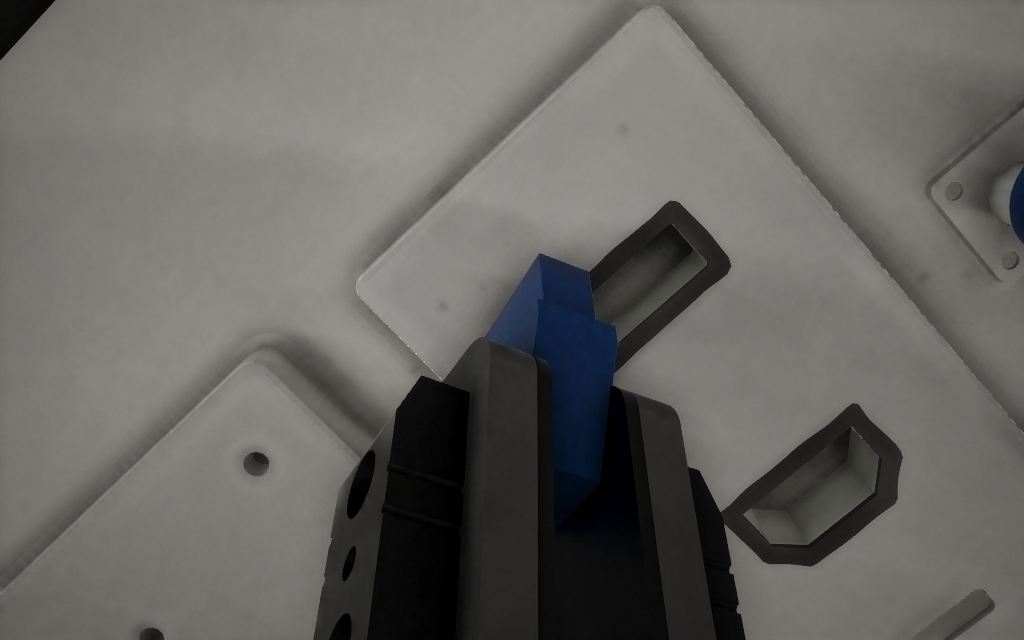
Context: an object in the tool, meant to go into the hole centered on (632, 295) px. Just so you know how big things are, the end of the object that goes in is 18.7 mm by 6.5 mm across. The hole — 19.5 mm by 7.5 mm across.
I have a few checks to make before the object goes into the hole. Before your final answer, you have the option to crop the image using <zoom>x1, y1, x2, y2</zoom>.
<zoom>310, 40, 890, 620</zoom>
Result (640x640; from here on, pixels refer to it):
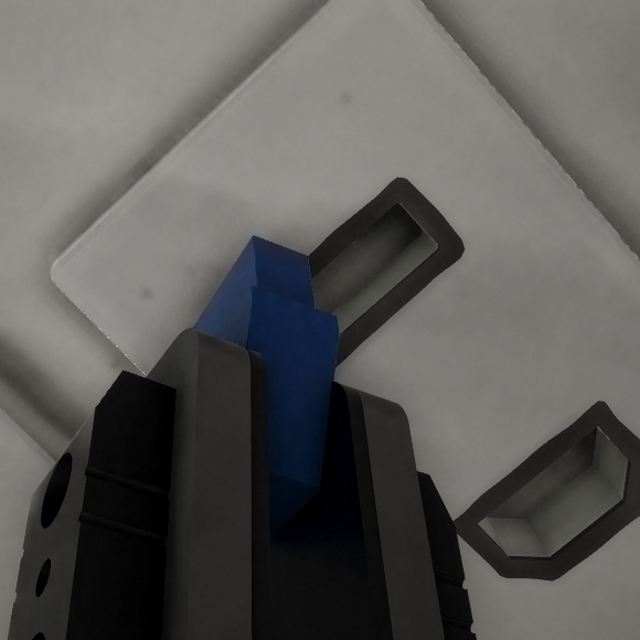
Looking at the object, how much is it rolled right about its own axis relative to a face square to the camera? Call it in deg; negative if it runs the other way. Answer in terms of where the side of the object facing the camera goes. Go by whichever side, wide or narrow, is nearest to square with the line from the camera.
29
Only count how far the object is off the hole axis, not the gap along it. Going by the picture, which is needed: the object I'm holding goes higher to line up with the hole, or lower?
higher
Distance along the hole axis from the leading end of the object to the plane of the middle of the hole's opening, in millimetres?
Hard to tell from nearly end-on: probably 0 to 11 mm. A look from the side would settle it.
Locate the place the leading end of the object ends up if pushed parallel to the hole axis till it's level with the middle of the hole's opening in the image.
(239, 291)
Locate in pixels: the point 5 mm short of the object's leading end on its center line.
(242, 337)
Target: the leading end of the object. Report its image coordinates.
(240, 305)
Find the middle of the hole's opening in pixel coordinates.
(355, 281)
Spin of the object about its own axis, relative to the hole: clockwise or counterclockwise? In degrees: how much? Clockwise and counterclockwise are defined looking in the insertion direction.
Counterclockwise, 21°
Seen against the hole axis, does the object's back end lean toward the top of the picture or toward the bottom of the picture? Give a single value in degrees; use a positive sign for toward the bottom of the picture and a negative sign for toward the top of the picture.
29
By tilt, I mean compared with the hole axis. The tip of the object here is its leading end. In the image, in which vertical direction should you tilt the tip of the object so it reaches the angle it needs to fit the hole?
Down
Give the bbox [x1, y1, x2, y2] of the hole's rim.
[269, 199, 442, 361]
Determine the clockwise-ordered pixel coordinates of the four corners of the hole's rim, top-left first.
(269, 314), (399, 199), (442, 248), (313, 361)
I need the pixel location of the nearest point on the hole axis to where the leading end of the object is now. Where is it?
(363, 295)
